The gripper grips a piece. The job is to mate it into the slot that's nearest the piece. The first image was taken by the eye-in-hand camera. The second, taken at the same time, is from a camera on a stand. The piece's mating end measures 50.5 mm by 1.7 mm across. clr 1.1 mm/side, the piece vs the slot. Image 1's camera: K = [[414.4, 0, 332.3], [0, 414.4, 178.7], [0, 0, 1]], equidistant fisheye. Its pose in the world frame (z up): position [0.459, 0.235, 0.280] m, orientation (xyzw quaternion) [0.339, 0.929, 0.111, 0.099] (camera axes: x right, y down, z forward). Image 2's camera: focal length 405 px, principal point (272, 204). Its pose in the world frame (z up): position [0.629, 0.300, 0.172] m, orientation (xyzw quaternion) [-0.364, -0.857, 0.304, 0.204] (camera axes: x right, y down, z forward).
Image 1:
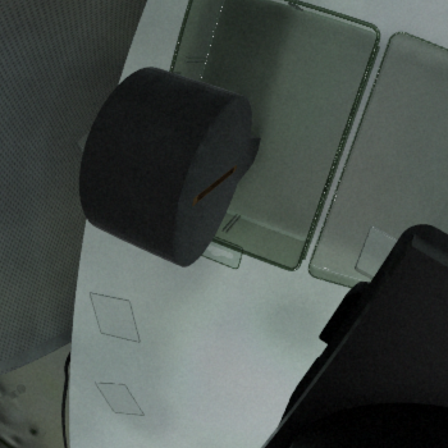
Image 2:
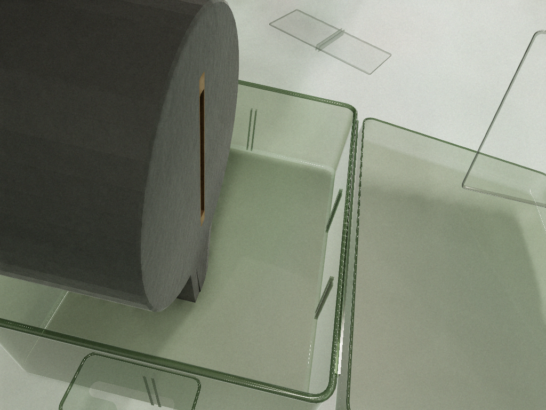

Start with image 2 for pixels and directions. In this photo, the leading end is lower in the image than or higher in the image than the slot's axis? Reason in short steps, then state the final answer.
Leading end at (492, 121), slot at (202, 162)
Gap along the axis ≈ 80.5 mm
Pushed straight in, it lands at (212, 60)
Its miss has a component of 101.5 px toward the top of the picture
Scale that way ≈ 3.33 px/mm
Offset = 101.5 / 3.33 = 30.5 mm
So: higher
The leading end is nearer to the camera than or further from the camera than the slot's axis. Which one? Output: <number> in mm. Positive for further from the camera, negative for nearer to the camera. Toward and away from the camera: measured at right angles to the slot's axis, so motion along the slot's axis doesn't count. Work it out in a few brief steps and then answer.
Image 2: leading end at (492, 121), slot at (202, 162)
Image 1: leading end at (363, 244), slot at (217, 182)
Let g be the gap along the axis, d the offset away from image 2's camera, and s the offset downward in image 2
s ≈ -30.4 mm
In image 2 it looks 75.3 mm out along the axis: 0.98 g + 0.22 d + 0.03 s = 75.3
In image 1 it looks 3.5 mm across the axis (down is positive): -0.97 d + 0.24 s = 3.5
Solving: g = 80.3 mm, d = -11.1 mm
So: -11.1
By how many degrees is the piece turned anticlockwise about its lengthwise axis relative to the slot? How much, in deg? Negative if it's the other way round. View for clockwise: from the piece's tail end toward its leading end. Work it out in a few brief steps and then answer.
Across its leading end, its midline runs from (460, 187) to (536, 30)
Matched to the slot, that would run from (460, 186) to (536, 30)
So it's rolled about 1° clockwise
So: -1
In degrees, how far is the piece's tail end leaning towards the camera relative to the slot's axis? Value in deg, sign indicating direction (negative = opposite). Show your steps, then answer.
Leading end at (492, 121)
10 mm back along its center line: (531, 128)
If it were straight, that would be at (528, 128)
The difference has a component of 3.7 px nearer to the camera
At about 2.0 px/mm, that's 3.7 / 2.0 = 1.8 mm
Its tail end leans asin(1.8 / 10) = 10° that way, so its leading end points further from the camera
So: 10
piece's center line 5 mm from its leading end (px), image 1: (373, 249)
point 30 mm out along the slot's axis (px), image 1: (268, 202)
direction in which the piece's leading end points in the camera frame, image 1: [-0.87, -0.49, 0.07]
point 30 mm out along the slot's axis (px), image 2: (292, 182)
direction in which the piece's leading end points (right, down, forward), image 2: [-0.94, -0.25, 0.22]
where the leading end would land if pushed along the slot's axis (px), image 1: (197, 183)
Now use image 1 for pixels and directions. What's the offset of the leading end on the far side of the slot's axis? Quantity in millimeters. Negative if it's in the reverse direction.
-32.1
